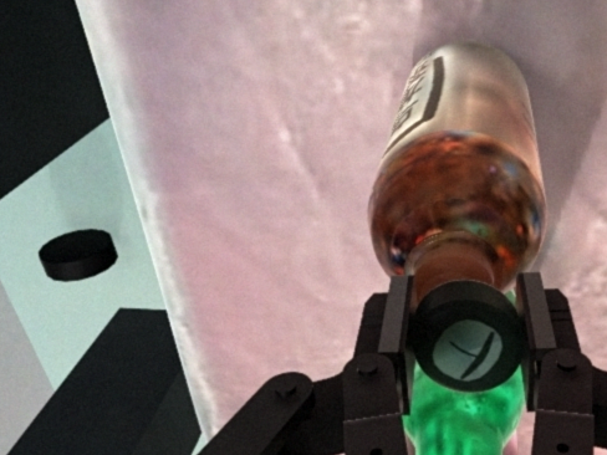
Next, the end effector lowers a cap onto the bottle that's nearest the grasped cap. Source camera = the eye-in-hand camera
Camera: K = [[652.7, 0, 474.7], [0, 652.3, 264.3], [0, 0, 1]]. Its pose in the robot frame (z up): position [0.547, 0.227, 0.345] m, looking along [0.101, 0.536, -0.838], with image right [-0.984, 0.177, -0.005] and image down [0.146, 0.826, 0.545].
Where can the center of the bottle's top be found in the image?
[451, 300]
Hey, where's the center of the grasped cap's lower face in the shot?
[466, 322]
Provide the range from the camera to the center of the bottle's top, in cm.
20.3 cm
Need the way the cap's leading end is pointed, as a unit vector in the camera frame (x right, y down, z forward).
[-0.01, -0.42, 0.91]
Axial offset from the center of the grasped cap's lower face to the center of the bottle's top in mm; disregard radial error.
11 mm
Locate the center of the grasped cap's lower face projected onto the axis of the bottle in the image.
[450, 323]
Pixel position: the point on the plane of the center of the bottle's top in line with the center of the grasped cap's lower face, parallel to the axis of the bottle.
[467, 299]
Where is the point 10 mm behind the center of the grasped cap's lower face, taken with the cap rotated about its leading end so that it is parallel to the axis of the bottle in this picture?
[466, 344]
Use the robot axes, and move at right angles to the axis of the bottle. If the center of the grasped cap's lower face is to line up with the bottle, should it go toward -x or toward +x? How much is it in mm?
5 mm +x
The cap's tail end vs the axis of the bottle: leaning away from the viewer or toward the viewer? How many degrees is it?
8.1° toward
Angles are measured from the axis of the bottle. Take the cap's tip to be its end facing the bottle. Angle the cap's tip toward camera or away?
toward
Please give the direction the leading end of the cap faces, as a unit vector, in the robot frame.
[0.04, 0.13, -0.99]
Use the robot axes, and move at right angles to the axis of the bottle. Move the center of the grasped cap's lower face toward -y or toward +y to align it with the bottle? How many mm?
0 mm
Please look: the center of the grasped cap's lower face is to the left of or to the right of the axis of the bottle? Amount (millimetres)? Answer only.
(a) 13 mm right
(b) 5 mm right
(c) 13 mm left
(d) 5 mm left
b
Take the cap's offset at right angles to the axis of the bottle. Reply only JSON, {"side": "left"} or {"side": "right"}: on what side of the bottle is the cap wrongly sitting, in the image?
{"side": "right"}
